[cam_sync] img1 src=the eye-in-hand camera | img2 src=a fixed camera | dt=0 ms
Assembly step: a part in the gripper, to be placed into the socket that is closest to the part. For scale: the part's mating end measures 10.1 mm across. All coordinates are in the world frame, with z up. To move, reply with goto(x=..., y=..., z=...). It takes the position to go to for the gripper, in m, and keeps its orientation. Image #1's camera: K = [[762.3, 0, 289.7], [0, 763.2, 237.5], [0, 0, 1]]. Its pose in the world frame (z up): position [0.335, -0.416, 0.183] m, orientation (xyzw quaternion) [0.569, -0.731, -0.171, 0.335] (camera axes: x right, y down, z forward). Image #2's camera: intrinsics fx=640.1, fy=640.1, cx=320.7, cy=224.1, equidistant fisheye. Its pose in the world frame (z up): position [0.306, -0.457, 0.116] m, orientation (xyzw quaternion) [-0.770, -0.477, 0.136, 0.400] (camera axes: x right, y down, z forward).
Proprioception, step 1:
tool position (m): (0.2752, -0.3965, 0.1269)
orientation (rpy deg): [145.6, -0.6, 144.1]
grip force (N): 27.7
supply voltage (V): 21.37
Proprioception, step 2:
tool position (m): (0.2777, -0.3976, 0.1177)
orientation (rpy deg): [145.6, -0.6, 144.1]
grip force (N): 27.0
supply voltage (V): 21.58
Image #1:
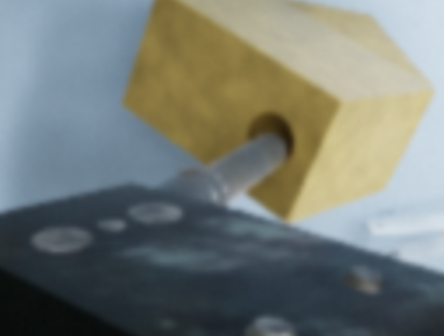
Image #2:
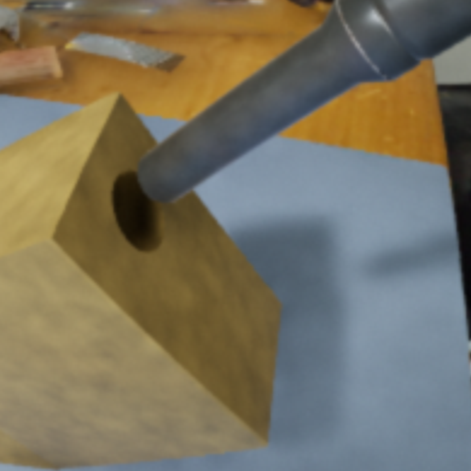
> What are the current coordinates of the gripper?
(0.2777, -0.3976, 0.1177)
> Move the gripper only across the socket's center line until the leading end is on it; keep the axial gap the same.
goto(x=0.2778, y=-0.3950, z=0.1145)
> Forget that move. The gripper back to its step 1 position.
goto(x=0.2752, y=-0.3965, z=0.1269)
